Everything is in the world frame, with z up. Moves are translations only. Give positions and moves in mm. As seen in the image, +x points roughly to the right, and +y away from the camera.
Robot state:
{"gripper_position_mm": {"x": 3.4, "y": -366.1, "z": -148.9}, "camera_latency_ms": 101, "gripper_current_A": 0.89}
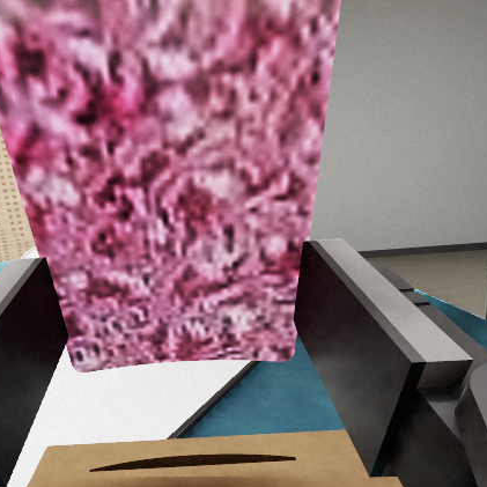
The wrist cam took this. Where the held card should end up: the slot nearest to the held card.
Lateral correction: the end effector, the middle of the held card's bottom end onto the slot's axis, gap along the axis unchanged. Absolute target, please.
{"x": 3.9, "y": -365.9, "z": -148.9}
